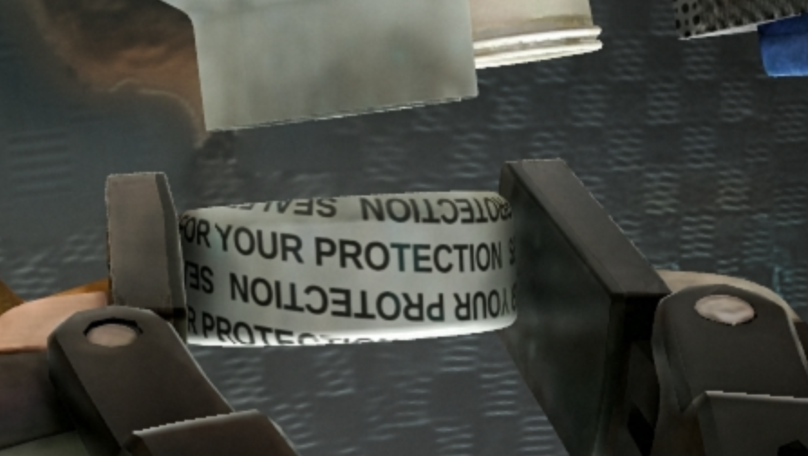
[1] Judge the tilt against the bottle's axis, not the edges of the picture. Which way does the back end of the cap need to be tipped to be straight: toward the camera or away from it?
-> The back end needs to be tipped away from the camera.
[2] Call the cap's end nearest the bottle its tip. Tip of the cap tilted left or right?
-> Right
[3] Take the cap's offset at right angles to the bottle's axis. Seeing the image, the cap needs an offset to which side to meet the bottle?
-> The right
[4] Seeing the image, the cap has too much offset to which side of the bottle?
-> The left
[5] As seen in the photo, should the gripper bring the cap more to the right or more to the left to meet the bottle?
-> It should bring it more to the right.
